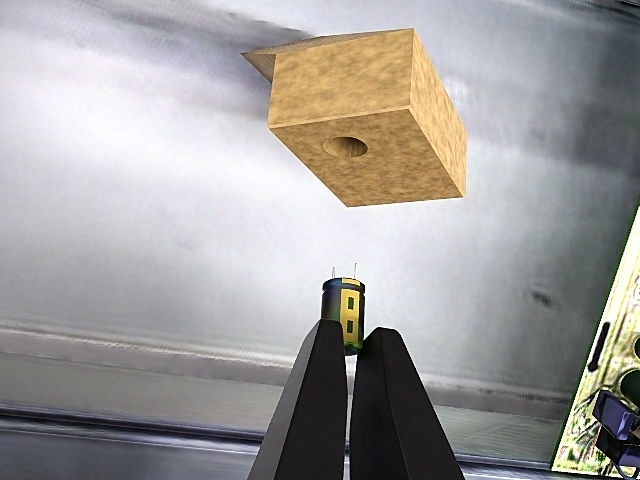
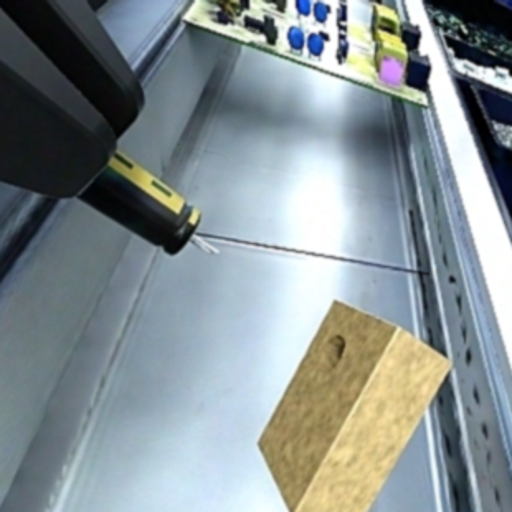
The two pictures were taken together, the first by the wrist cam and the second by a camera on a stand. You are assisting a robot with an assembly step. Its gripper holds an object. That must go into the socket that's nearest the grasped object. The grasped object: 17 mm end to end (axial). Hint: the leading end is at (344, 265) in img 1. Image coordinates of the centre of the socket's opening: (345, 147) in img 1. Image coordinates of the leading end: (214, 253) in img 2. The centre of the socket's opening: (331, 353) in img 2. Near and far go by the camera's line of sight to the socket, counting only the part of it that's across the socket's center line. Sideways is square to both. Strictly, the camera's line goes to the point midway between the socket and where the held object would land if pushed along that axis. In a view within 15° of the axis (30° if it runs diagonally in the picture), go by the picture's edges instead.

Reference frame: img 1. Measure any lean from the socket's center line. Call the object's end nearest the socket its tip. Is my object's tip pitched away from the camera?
Yes.

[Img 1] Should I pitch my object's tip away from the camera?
No.

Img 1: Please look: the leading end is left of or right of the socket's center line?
right

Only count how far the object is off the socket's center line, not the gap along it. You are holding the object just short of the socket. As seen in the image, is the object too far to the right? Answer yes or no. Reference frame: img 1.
Yes

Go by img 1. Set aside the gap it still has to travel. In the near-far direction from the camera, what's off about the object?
It's too near the camera.

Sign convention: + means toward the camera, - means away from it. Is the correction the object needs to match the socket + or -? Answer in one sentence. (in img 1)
The correction is -.

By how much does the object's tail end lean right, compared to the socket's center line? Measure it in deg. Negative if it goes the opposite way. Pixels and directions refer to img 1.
+2

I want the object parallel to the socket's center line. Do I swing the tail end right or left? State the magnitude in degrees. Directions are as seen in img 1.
left, 2°
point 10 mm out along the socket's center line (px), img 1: (342, 188)
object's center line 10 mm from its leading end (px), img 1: (342, 313)
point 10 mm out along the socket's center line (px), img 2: (294, 335)
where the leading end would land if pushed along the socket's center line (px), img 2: (354, 334)
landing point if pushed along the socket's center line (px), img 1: (355, 129)

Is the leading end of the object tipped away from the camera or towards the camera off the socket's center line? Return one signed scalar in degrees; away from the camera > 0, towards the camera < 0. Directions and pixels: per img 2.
+4
